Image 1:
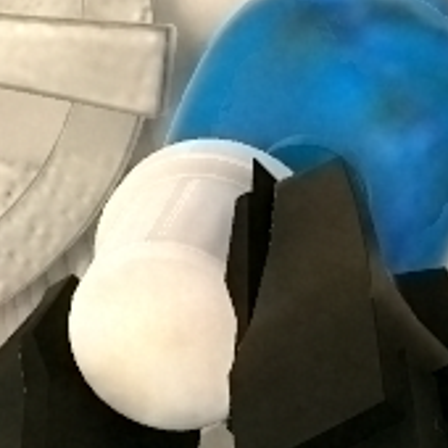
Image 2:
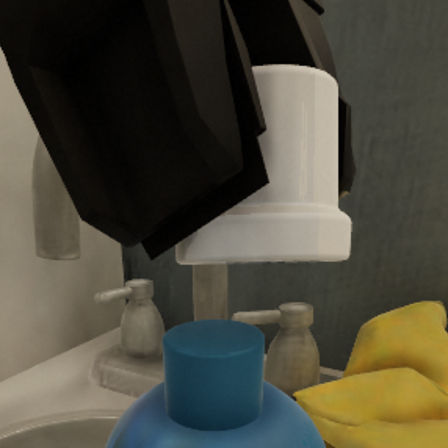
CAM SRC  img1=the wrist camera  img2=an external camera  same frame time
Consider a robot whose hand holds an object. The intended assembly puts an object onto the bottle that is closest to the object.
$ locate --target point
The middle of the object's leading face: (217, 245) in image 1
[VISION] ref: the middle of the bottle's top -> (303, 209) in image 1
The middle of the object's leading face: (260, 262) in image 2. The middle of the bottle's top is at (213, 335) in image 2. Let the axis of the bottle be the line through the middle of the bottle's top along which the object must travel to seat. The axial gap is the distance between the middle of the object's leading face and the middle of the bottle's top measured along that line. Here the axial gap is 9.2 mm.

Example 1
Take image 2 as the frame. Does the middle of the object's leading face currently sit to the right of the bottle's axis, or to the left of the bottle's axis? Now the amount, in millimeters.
6.9 mm right

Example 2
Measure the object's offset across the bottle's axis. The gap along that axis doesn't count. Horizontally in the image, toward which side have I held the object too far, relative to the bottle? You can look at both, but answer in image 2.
The right.

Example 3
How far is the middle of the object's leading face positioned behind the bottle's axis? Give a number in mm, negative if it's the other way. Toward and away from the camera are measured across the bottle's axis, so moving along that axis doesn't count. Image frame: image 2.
6.3

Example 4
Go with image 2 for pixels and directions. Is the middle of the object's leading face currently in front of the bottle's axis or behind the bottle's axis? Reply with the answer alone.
behind
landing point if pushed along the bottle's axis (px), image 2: (258, 320)
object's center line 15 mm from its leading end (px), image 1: (186, 303)
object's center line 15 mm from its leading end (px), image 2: (262, 154)

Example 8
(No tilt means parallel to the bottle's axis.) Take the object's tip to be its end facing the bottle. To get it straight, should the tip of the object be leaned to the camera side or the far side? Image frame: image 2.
Lean it 14° to the far side.

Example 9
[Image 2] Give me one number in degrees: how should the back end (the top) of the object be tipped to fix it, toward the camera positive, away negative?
+14°
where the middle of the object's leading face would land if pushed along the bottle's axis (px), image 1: (227, 232)
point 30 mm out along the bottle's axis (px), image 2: (212, 107)
